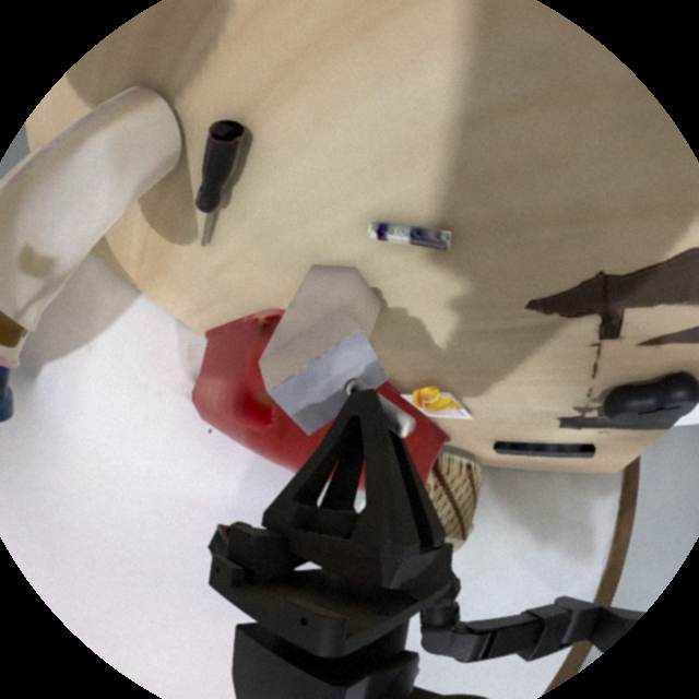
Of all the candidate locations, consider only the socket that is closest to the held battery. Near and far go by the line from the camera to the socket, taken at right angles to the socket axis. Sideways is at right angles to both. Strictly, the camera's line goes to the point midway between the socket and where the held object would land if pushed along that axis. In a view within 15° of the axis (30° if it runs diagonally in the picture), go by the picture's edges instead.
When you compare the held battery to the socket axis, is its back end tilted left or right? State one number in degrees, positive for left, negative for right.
-10
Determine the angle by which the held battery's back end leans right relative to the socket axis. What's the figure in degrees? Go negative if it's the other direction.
10
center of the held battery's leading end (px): (352, 386)
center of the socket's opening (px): (352, 386)
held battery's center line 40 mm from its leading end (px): (402, 424)
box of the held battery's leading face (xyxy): [345, 378, 360, 394]
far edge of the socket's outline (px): (357, 392)
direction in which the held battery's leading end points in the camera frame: [-0.55, -0.34, 0.76]
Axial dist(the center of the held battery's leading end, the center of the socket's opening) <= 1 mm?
yes
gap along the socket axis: 0.4 mm
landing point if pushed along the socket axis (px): (352, 386)
